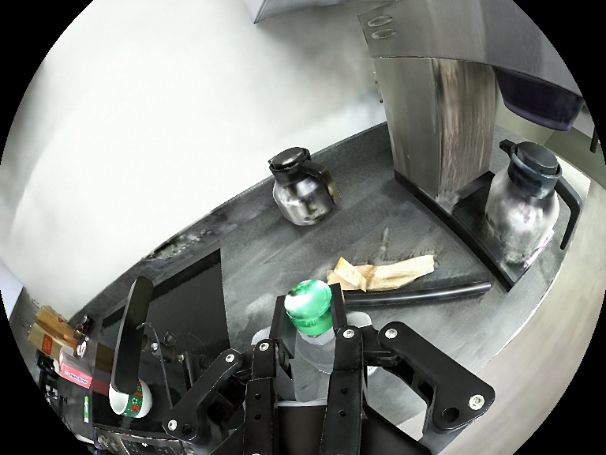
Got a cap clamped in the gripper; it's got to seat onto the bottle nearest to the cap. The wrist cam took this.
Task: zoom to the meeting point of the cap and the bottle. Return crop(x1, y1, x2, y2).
crop(270, 260, 370, 360)
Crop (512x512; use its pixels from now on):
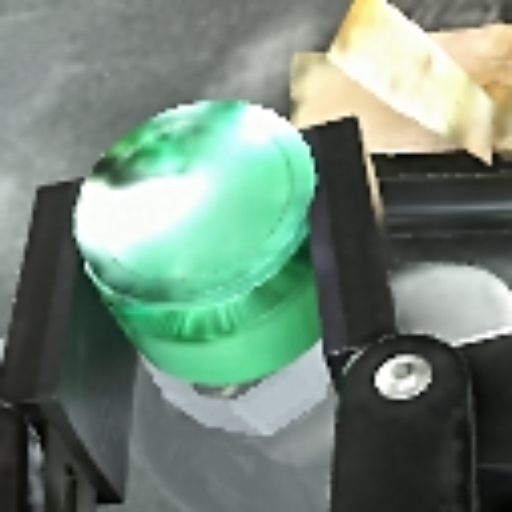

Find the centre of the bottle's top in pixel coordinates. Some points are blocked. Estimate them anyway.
[221, 325]

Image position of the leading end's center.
[234, 283]

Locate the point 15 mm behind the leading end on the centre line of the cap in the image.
[200, 218]

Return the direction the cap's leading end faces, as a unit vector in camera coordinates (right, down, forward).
[0.31, 0.80, 0.51]

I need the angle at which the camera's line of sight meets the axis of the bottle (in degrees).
26 deg

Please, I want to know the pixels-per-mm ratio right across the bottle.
7.1

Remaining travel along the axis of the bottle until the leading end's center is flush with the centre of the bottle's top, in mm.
7.9 mm

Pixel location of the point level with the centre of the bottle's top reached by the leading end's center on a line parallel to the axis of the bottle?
[252, 302]

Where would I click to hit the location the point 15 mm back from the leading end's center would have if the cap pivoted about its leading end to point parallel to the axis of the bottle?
[195, 241]

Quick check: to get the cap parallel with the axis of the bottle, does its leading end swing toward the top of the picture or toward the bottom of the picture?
up

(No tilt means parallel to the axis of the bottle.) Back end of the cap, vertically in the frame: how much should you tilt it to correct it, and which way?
12°, down

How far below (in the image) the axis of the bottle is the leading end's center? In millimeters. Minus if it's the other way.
-2.7

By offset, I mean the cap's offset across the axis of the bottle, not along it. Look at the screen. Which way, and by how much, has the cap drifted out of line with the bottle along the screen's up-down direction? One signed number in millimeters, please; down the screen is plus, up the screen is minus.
-2.7 mm

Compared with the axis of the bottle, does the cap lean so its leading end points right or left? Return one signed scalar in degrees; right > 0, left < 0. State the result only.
-2

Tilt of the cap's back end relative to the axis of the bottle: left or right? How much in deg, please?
right, 2 deg
